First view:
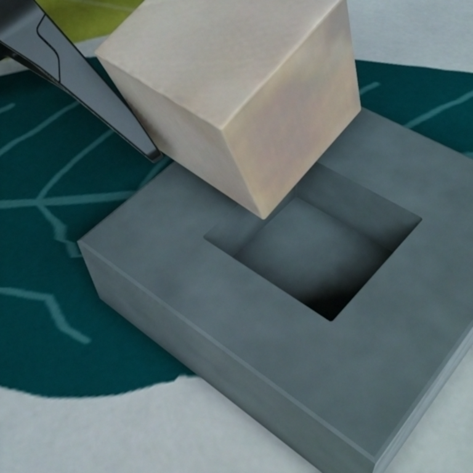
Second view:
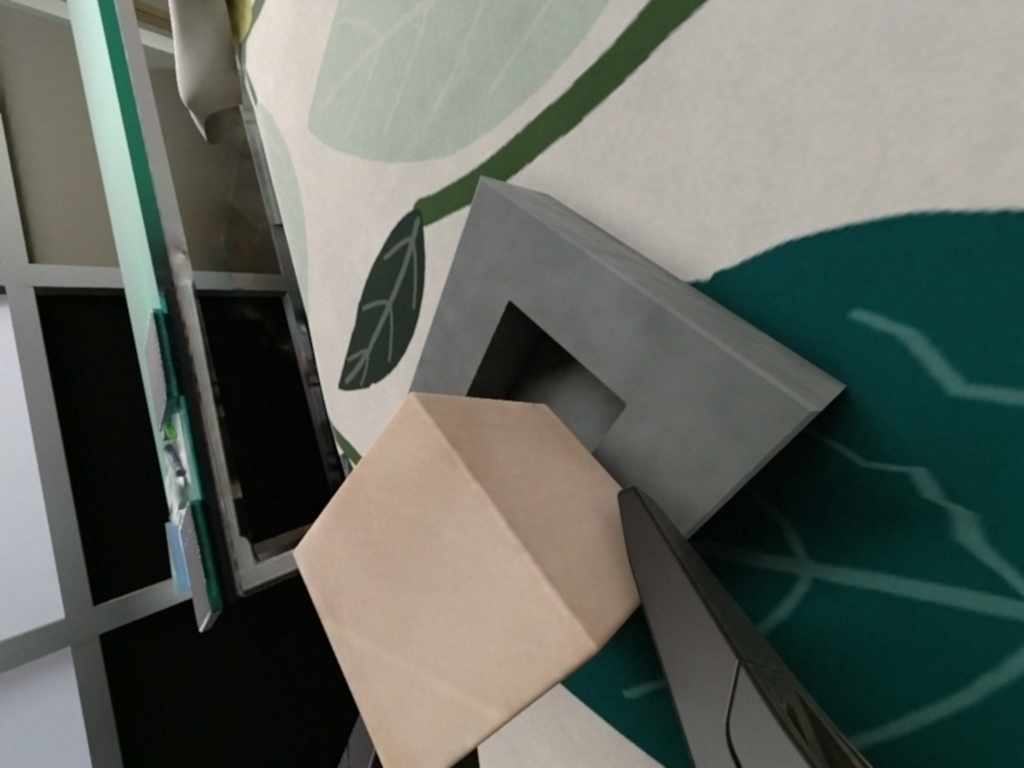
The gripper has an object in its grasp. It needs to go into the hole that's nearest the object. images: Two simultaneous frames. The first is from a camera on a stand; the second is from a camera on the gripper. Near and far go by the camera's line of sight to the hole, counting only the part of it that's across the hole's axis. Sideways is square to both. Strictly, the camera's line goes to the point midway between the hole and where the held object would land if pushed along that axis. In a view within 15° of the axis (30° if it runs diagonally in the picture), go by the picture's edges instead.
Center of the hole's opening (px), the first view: (312, 227)
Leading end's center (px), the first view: (256, 130)
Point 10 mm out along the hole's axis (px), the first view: (313, 207)
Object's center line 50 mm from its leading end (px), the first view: (214, 23)
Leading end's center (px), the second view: (546, 531)
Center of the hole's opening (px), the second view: (526, 409)
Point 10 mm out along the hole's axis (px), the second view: (504, 415)
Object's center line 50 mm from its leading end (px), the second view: (407, 592)
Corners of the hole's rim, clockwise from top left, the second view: (507, 298), (627, 404), (545, 519), (458, 412)
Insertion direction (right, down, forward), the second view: [0.70, -0.14, 0.71]
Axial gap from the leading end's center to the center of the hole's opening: 15 mm
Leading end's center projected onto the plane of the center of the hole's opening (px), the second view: (579, 511)
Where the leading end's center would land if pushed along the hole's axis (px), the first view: (257, 162)
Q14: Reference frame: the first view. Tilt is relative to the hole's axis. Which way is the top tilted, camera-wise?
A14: Toward the camera.
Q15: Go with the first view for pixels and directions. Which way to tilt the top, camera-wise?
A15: Away from the camera.
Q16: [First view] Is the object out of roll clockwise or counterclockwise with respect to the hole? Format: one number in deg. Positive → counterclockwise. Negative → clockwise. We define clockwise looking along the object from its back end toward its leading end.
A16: -3
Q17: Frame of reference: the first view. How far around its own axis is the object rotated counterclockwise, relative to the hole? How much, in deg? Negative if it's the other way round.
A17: -3
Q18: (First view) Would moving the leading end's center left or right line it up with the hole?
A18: Right
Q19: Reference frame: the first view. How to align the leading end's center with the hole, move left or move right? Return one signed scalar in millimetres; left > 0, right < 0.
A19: -19
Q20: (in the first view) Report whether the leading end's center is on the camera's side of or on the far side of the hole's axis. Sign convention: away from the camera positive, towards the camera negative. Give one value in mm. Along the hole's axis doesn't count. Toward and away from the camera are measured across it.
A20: 29
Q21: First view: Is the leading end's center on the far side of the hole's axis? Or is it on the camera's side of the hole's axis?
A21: Far side
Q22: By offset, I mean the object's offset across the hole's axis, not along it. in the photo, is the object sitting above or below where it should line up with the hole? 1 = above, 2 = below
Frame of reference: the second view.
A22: 2
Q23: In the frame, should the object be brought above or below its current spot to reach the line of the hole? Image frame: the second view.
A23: Above
